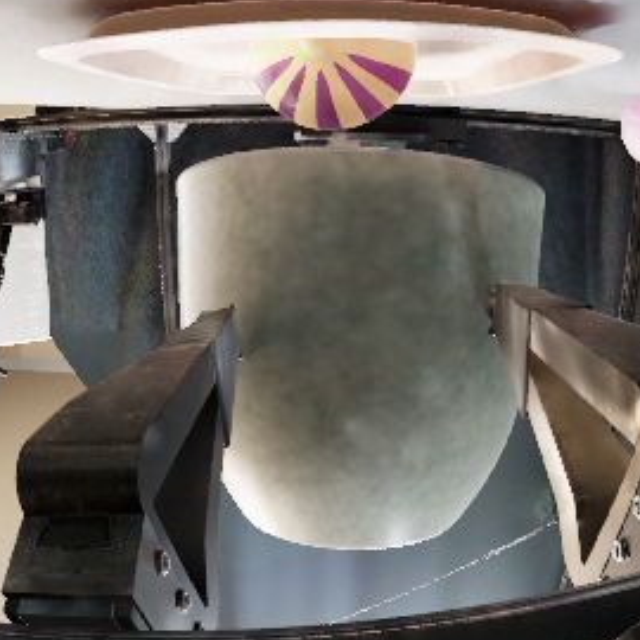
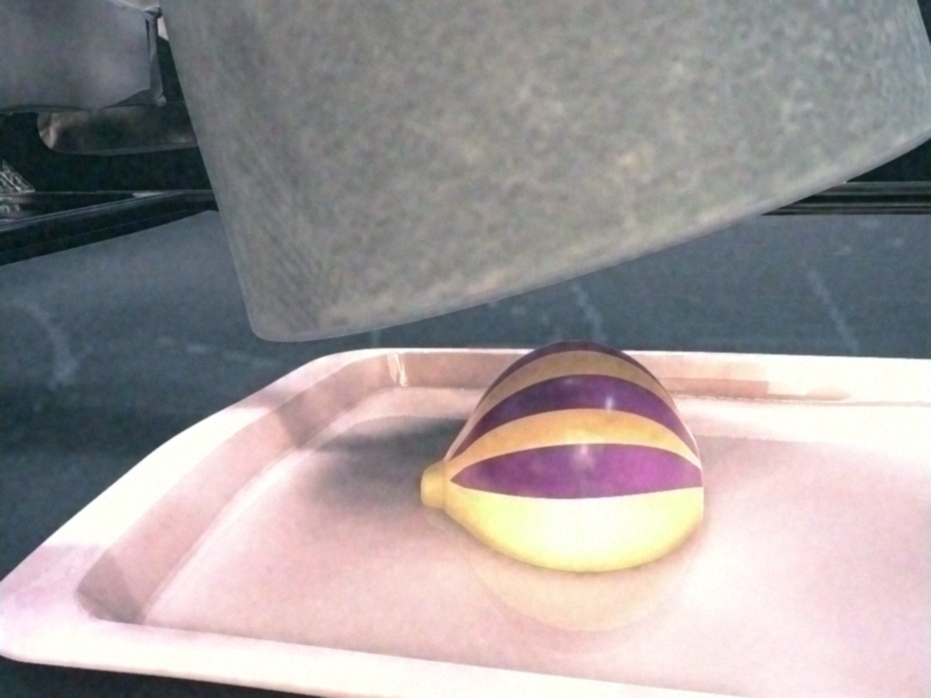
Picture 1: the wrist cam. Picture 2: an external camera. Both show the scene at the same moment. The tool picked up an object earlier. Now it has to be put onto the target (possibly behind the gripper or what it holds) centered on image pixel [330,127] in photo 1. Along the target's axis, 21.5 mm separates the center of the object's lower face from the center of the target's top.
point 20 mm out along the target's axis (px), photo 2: (576, 238)
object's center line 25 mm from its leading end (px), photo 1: (358, 263)
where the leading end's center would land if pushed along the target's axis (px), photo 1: (361, 128)

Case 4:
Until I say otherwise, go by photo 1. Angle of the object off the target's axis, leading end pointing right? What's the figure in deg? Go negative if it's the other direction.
+0.9

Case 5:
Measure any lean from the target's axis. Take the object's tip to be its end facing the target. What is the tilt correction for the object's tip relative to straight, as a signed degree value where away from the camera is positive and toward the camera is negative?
-16.3°
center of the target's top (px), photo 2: (576, 349)
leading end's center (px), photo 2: (579, 221)
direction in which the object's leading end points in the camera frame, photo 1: [0.03, -1.00, 0.00]
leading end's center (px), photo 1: (360, 190)

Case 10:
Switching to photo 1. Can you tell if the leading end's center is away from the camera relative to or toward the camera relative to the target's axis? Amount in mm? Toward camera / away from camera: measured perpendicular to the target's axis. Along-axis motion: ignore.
0.5 mm toward
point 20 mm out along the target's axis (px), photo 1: (329, 185)
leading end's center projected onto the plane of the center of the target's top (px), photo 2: (579, 334)
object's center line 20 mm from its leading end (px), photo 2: (548, 115)
